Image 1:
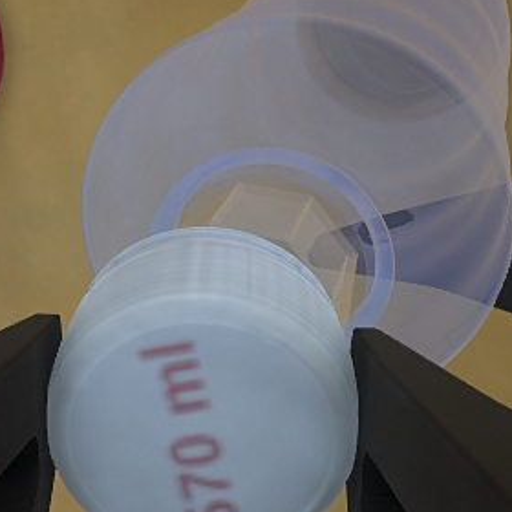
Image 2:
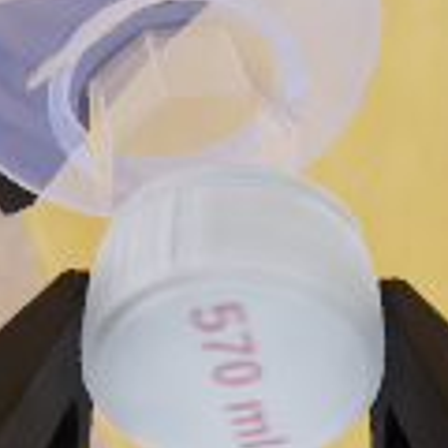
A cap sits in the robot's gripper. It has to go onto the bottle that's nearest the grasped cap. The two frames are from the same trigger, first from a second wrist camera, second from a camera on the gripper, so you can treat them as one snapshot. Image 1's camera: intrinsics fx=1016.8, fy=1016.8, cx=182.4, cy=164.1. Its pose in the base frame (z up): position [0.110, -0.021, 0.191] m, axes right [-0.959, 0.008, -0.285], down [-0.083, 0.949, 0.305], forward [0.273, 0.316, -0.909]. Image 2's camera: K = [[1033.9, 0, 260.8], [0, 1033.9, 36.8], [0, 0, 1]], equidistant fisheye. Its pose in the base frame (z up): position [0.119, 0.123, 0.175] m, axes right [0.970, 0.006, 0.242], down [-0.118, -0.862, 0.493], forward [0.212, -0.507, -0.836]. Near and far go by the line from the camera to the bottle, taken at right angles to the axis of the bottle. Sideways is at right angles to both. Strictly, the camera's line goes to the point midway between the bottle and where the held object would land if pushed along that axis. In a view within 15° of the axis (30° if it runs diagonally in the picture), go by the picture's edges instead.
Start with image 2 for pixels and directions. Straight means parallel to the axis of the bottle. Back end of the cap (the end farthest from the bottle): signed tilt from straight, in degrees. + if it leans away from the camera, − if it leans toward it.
-5°
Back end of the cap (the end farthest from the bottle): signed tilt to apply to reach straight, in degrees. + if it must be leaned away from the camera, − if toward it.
5°
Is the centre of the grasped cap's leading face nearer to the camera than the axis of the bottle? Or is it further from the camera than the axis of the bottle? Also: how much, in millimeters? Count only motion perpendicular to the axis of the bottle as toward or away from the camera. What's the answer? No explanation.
further, 3.1 mm
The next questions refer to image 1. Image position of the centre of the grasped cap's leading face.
[206, 346]
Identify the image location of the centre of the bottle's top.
[242, 313]
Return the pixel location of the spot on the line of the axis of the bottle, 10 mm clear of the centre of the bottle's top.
[223, 348]
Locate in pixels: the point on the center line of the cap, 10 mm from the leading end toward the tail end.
[203, 393]
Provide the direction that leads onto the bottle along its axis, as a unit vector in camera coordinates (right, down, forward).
[0.28, -0.30, 0.91]
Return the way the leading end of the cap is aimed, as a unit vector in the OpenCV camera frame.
[0.06, -0.35, 0.94]
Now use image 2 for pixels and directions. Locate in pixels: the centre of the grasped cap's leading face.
[233, 267]
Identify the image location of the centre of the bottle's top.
[201, 171]
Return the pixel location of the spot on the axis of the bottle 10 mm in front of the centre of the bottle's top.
[218, 220]
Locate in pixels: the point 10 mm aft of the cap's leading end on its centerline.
[233, 326]
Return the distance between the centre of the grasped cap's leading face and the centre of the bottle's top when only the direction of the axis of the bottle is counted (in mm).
15.5 mm
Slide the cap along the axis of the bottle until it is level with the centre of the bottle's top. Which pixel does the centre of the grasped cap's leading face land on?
[207, 188]
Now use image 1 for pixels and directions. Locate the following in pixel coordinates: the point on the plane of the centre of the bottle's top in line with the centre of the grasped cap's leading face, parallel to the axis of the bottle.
[237, 292]
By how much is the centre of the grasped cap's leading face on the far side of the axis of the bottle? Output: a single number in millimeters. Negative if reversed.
-2.5
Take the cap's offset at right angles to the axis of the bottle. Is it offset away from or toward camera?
Toward
